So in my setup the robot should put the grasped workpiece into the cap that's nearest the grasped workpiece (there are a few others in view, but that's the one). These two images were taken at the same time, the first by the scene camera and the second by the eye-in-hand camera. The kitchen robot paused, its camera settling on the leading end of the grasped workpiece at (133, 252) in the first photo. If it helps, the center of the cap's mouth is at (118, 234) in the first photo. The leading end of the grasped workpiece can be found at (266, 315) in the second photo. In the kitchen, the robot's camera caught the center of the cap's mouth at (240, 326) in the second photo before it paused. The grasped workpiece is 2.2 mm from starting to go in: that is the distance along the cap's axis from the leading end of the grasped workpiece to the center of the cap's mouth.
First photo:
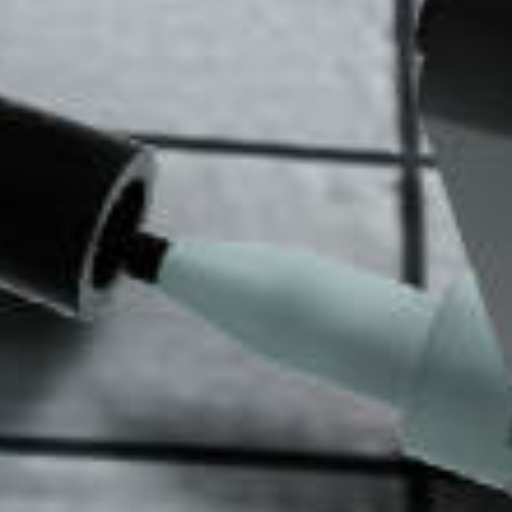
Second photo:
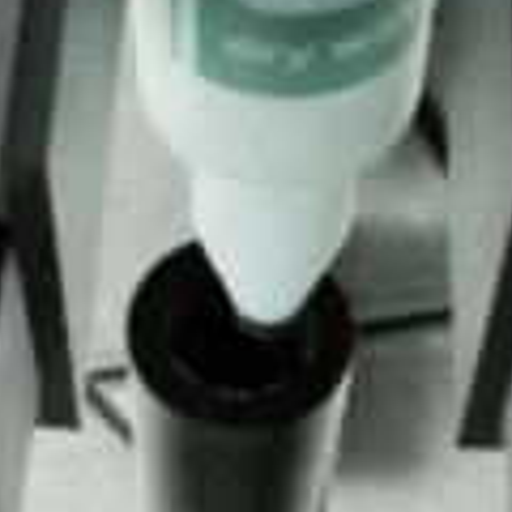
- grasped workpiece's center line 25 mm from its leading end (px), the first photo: (410, 351)
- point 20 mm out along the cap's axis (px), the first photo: (335, 316)
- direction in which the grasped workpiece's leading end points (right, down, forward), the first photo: [-0.91, -0.33, 0.27]
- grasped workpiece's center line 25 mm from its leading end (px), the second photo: (277, 98)
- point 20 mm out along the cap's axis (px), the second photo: (250, 158)
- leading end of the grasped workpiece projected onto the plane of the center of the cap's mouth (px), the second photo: (265, 331)
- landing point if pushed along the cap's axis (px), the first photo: (110, 243)
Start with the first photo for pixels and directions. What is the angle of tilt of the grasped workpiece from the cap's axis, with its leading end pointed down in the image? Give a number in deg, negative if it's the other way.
1.2
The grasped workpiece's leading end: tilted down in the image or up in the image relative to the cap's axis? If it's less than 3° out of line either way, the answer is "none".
none
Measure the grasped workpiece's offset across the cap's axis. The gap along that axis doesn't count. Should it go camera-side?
No.
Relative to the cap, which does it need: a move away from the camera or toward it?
away
